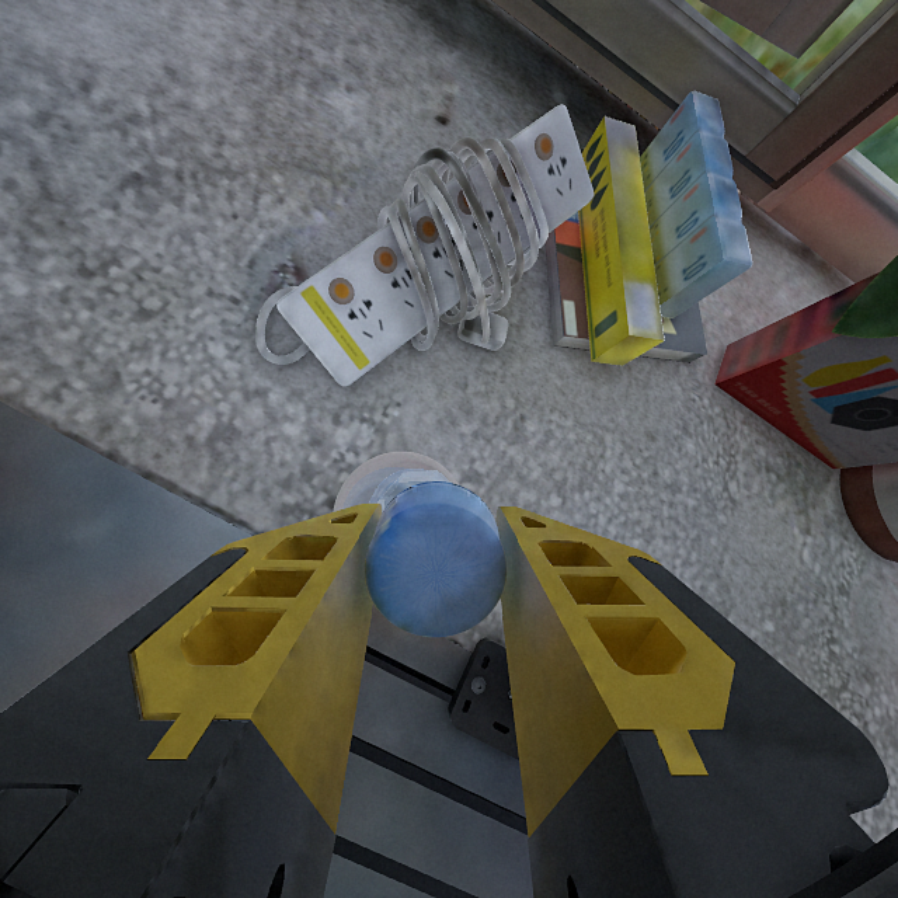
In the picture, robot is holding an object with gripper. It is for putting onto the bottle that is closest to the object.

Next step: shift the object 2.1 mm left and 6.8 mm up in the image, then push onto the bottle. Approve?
Not yet. Tilt the object's rear end 12.1° right and 20.7° up in the image, pivoting on its leading end. Then make that move, and push it straight on.
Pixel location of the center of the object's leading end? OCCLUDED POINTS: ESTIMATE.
(437, 538)
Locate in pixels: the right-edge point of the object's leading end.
(497, 543)
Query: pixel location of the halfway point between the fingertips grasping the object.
(437, 518)
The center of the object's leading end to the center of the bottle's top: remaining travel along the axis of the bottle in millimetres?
Hard to tell from nearly end-on: probably 1 to 12 mm. A side view would settle it.
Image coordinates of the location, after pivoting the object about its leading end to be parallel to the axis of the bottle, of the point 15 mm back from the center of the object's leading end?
(451, 542)
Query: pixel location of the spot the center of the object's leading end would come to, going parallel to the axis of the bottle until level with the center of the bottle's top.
(431, 537)
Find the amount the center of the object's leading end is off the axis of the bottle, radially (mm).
7.1 mm
